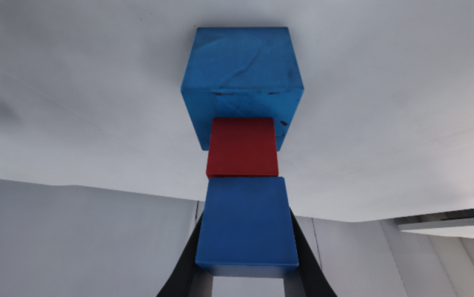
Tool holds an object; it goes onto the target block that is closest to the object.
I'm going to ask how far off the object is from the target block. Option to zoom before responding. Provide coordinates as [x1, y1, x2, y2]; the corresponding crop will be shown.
[190, 127, 360, 297]
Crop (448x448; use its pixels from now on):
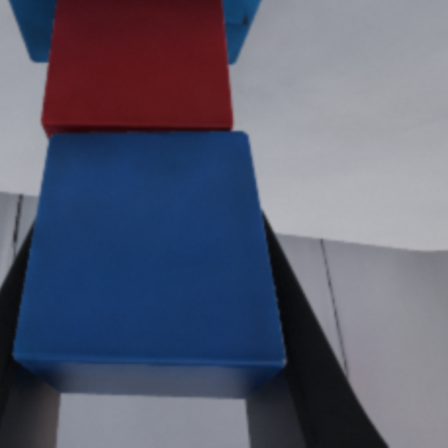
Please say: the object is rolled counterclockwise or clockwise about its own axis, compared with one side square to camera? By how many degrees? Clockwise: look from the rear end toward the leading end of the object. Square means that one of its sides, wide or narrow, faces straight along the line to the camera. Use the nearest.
Counterclockwise, 2 deg
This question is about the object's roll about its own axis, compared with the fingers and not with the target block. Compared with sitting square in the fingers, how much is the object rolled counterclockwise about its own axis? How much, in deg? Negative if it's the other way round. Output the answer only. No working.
1
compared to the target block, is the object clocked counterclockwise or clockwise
counterclockwise
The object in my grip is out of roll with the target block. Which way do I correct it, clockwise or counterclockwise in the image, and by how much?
Clockwise, by 4°.
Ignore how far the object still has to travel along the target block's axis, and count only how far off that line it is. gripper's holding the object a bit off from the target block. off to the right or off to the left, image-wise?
to the right
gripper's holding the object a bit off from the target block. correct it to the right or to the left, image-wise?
to the left
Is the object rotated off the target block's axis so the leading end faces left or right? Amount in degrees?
0 deg
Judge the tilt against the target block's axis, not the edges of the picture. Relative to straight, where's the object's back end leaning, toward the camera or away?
It's leaning toward the camera.
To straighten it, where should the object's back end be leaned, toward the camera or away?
It should be leaned away from the camera.
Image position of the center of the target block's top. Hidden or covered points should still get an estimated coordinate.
[135, 158]
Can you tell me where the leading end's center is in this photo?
[149, 176]
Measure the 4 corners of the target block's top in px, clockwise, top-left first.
[38, 124], [236, 127], [206, 183], [63, 180]
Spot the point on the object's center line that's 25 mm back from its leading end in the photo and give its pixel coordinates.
[150, 348]
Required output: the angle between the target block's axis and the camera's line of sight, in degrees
72 deg
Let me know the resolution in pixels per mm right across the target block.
5.8
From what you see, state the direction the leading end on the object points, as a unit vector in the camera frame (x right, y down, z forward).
[0.03, -0.74, 0.67]
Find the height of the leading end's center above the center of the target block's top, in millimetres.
3 mm
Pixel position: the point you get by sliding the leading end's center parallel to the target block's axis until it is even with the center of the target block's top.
[149, 158]
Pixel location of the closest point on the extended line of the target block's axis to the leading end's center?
[135, 176]
